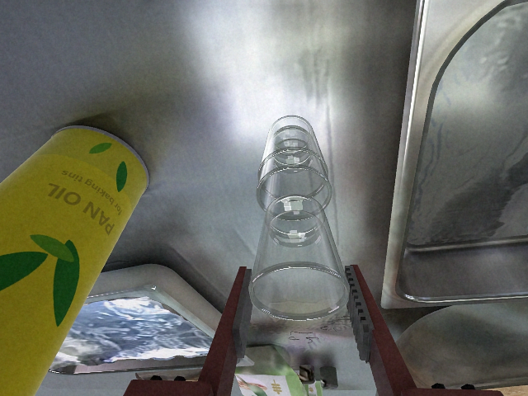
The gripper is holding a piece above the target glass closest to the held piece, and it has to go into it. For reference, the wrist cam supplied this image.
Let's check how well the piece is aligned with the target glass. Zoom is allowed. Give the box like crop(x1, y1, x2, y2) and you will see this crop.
crop(180, 60, 420, 300)
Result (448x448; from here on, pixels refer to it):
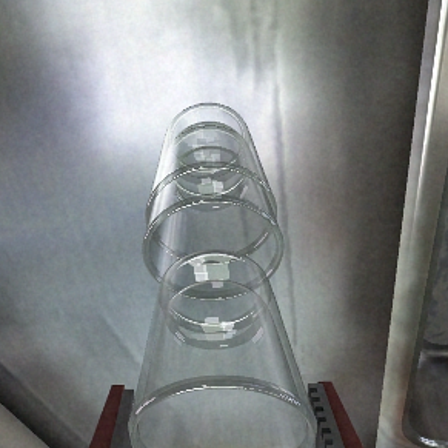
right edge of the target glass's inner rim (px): [278, 252]
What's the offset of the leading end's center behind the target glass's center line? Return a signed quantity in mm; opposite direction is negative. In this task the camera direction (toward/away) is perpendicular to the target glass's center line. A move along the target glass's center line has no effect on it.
7.9
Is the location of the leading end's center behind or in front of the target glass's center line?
behind
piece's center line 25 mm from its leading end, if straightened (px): [216, 346]
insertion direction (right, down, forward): [0.05, -0.69, 0.72]
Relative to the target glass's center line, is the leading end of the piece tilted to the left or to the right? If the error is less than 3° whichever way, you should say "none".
none
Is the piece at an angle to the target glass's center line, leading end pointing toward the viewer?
no
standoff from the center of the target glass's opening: 10.1 mm
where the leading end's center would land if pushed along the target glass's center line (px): [212, 270]
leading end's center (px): [213, 290]
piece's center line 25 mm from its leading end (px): [216, 342]
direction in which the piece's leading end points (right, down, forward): [0.05, -0.64, 0.77]
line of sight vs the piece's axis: 43°
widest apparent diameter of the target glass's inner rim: 131 px
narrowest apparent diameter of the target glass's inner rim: 94 px
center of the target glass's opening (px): [212, 255]
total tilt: 5°
